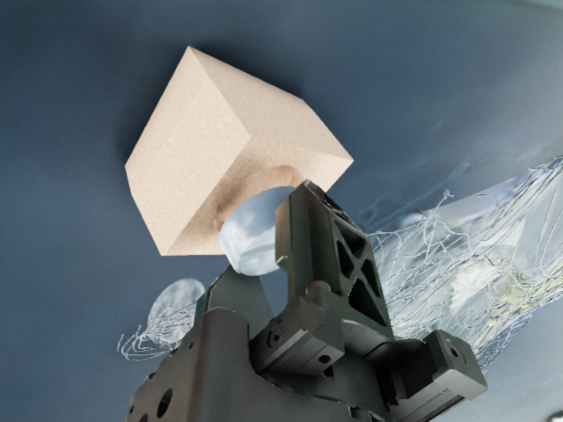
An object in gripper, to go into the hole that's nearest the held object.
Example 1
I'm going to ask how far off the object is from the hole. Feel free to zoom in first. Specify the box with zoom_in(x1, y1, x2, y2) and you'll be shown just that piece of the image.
zoom_in(130, 110, 350, 330)
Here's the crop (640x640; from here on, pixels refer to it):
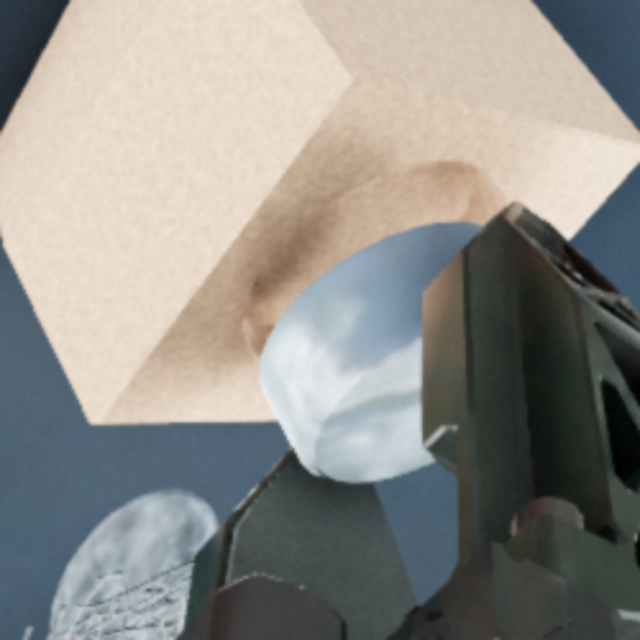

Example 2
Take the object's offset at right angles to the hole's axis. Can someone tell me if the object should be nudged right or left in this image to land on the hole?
It should be nudged right.

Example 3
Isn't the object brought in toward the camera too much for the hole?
Yes

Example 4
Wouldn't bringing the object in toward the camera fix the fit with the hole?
No
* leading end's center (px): (387, 318)
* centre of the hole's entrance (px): (378, 269)
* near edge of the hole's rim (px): (334, 200)
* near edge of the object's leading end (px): (345, 255)
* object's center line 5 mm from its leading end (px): (405, 348)
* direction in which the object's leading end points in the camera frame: [-0.48, -0.74, 0.48]
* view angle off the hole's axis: 59.8°
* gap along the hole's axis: 10.4 mm
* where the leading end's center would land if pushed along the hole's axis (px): (350, 260)
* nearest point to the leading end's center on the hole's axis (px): (415, 326)
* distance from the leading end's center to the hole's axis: 6.6 mm
